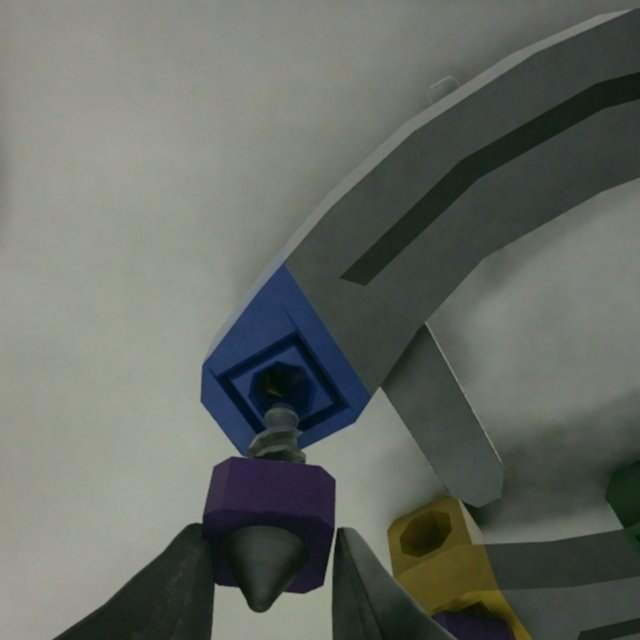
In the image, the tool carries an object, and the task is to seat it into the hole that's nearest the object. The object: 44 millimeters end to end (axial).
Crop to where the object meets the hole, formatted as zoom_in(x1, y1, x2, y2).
zoom_in(210, 340, 420, 550)
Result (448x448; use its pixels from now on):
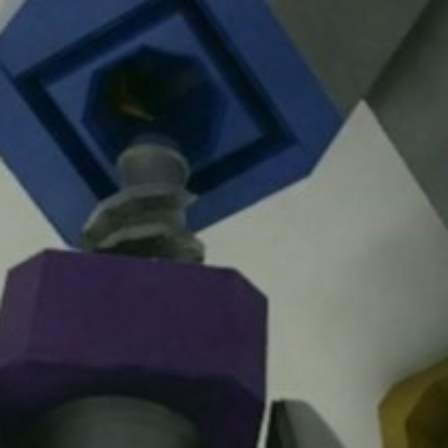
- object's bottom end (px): (154, 151)
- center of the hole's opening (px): (155, 111)
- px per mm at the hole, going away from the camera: 9.2
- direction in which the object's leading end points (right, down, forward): [0.04, -0.57, 0.82]
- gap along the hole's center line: 1 mm
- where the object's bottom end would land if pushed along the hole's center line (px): (155, 144)
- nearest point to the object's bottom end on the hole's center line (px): (154, 118)
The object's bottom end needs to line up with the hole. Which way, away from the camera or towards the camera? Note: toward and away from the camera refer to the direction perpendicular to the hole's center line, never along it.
towards
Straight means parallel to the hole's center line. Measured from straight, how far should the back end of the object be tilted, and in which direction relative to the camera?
14°, toward the camera
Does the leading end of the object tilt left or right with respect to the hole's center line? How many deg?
0°
